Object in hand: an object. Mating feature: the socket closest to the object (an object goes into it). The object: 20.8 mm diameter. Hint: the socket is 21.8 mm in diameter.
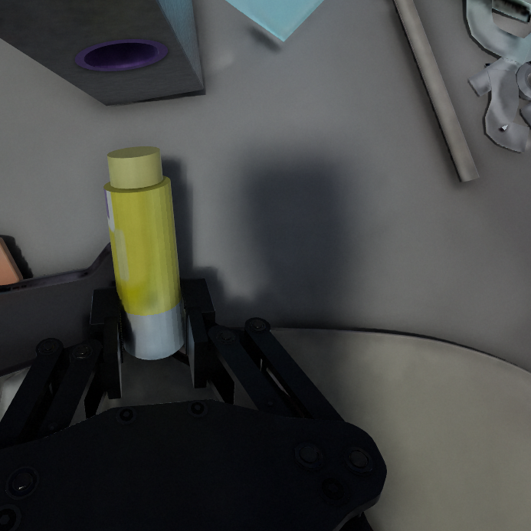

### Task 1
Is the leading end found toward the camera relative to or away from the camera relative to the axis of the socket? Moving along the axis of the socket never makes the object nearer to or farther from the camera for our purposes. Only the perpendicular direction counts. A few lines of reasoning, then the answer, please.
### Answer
Leading end at (133, 151), socket at (121, 56)
Gap along the axis ≈ 26.5 mm
Pushed straight in, it lands at (123, 67)
Its miss has a component of 11.4 px away from the camera
Scale that way ≈ 1.06 px/mm
Offset = 11.4 / 1.06 = 10.8 mm
=> Away

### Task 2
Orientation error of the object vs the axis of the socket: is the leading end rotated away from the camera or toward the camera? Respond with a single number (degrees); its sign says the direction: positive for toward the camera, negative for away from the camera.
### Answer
19

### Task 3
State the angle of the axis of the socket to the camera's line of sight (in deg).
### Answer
71°

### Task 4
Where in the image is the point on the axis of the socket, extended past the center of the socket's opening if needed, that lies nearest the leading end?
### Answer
(132, 146)

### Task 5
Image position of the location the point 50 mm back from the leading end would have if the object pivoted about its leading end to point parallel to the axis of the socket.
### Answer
(153, 318)

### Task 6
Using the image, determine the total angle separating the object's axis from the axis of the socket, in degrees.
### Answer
19°
